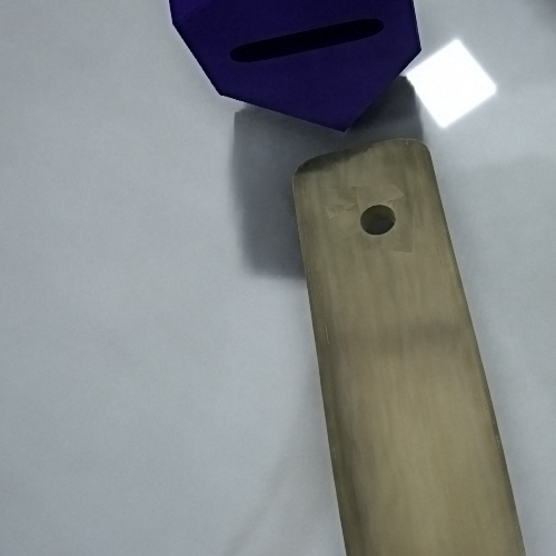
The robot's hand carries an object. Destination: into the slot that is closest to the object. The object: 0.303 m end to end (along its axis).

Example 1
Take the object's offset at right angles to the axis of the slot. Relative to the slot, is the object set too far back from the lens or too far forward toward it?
Too far back from the lens, 13.9 mm.

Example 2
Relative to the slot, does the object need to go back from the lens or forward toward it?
Forward toward the lens, 13.9 mm.

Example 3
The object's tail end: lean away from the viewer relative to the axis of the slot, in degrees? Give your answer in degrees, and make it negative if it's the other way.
-15

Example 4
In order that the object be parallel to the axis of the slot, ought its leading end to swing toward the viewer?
yes

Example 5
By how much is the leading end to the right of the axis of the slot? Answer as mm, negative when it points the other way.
5.2

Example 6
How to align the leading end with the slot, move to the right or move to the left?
left
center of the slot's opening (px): x=307, y=41
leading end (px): x=358, y=155
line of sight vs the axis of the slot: 57°
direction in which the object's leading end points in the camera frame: [-0.21, -0.86, 0.46]
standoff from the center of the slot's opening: 16.4 mm
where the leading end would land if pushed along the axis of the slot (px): x=343, y=78
